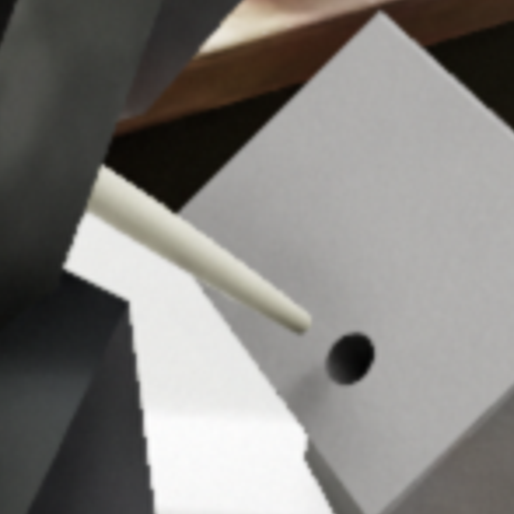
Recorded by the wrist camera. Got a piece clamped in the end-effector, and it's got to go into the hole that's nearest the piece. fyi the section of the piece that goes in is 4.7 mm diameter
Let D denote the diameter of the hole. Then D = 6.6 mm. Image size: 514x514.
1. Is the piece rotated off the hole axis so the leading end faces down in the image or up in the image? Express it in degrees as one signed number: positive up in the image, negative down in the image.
3
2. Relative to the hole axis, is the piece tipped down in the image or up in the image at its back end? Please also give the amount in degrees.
3° down
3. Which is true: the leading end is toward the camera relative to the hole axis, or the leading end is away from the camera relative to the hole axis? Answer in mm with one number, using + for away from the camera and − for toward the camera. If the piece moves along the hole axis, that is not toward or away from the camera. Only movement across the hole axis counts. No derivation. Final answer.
3.9
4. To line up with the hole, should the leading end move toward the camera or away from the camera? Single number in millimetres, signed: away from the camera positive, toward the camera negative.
-3.9
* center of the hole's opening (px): [350, 358]
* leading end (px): [303, 324]
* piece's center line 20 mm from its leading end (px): [202, 257]
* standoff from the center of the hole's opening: 5.1 mm
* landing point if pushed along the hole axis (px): [328, 345]
